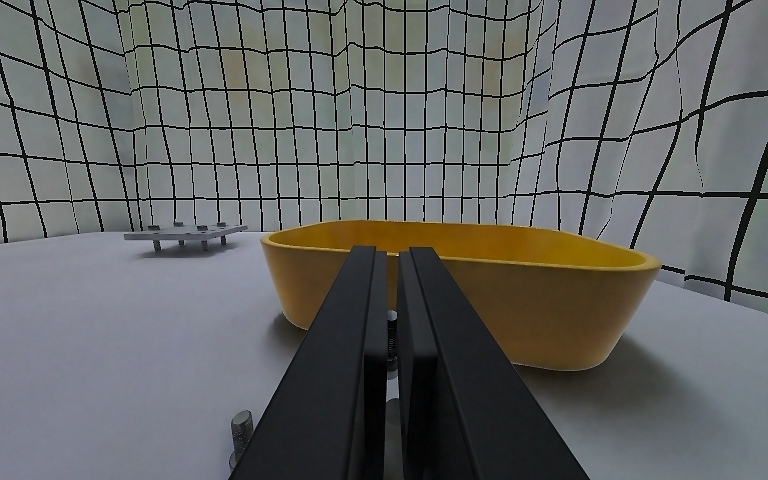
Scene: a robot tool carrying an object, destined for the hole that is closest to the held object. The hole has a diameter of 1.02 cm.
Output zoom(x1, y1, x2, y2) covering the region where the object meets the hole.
zoom(310, 270, 520, 480)
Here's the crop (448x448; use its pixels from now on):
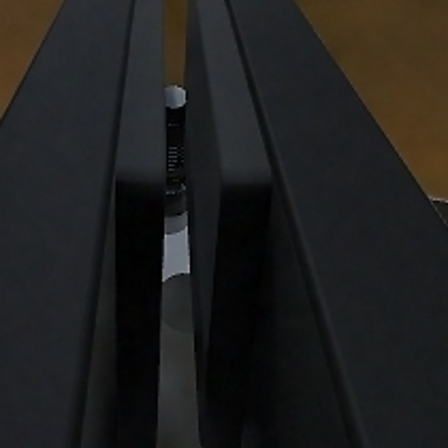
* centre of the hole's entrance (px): (186, 301)
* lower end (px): (167, 208)
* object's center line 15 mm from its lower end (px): (170, 149)
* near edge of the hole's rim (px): (186, 333)
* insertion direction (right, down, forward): [-0.01, 0.98, 0.19]
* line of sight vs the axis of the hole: 42°
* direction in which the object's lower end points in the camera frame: [-0.02, 0.86, 0.51]
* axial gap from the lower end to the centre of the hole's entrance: 15.3 mm
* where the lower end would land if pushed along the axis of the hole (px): (166, 288)
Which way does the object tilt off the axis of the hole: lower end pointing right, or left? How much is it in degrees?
1° left
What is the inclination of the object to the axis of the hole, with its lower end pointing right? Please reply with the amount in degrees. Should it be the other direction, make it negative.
-1
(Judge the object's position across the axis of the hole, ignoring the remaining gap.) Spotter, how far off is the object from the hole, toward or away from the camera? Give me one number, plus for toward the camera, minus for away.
-2.1 mm
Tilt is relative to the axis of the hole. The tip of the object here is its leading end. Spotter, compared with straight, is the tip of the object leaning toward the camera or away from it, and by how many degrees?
Away from the camera, 20°
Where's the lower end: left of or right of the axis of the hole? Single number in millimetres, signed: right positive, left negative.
-3.4
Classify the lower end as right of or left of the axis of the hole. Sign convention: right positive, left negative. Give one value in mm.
-3.4
